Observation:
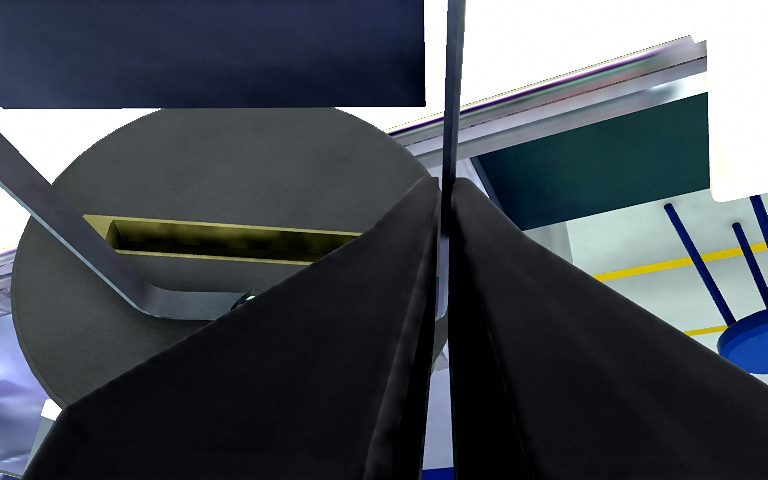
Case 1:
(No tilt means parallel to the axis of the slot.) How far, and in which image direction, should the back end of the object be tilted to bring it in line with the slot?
11° to the right
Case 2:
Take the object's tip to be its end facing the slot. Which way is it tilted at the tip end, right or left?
right
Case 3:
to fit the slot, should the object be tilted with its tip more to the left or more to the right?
left
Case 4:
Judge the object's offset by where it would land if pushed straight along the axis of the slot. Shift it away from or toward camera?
Away
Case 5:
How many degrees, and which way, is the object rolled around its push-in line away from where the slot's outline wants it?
2° clockwise.
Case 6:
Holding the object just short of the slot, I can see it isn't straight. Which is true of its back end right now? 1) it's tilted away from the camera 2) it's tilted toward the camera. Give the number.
2
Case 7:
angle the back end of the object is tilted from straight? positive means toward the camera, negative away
+5°
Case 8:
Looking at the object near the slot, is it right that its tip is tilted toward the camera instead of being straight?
No
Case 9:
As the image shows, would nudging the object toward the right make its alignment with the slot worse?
Yes
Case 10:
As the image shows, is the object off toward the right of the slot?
Yes
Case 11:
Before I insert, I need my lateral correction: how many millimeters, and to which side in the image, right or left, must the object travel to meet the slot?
10.2 mm, left
